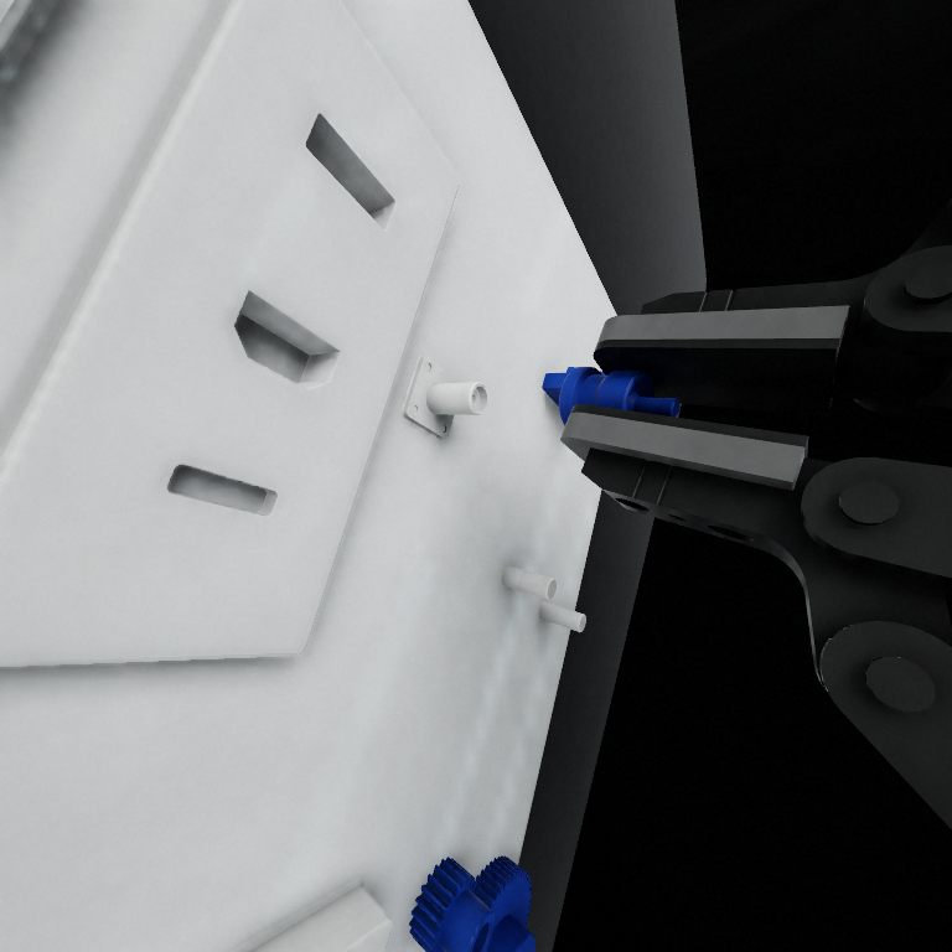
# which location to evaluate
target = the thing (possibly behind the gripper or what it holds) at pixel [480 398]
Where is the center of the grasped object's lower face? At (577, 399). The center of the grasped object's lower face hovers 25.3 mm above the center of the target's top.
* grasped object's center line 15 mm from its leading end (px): (642, 405)
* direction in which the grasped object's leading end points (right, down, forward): [-0.68, -0.20, 0.70]
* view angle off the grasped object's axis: 56.7°
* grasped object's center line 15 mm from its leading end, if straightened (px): (647, 399)
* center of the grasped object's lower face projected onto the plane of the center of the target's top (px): (484, 399)
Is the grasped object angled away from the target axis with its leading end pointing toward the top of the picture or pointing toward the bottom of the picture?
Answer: up
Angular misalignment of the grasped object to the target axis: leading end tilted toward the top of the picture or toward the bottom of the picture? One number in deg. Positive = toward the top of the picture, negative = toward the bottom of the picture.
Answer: 4.3
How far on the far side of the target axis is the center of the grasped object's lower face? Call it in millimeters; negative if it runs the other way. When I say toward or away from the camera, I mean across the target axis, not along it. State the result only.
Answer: 2.1
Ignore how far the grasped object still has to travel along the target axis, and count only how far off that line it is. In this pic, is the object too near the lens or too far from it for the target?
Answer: Too far
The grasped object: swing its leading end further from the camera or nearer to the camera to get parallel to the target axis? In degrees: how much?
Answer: 9.2° nearer
